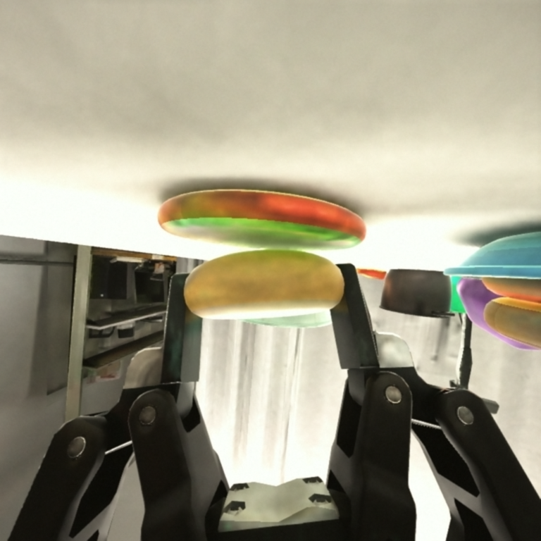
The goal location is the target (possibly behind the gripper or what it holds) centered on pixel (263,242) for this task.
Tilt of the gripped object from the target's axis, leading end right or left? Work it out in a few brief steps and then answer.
Leading end at [264, 268]
10 mm back along its center line: [265, 292]
If it were straight, that would be at [262, 292]
The difference has a component of 3.1 px right
At about 2.42 px/mm, that's 3.1 / 2.42 = 1.3 mm
Its tail end leans asin(1.3 / 10) = 7° that way, so its leading end points left
So: Left

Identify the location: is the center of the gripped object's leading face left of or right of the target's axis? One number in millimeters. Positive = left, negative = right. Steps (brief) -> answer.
Leading end at [264, 268], target at [263, 242]
Gap along the axis ≈ 10.0 mm
Pushed straight on, it lands at [266, 244]
Its miss has a component of 3.1 px right
Scale that way ≈ 2.48 px/mm
Offset = 3.1 / 2.48 = 1.2 mm
So: -1.2

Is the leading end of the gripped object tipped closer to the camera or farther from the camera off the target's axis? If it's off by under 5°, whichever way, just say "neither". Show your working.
If it were straight, the gripped object would be seen about 90° from end-on
It's seen about 76° from end-on
Its tail end leans 90 - 76 = 14° closer to the camera, so its leading end points farther from the camera
So: Farther

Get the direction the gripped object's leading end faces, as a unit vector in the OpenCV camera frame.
[-0.07, -0.97, 0.23]
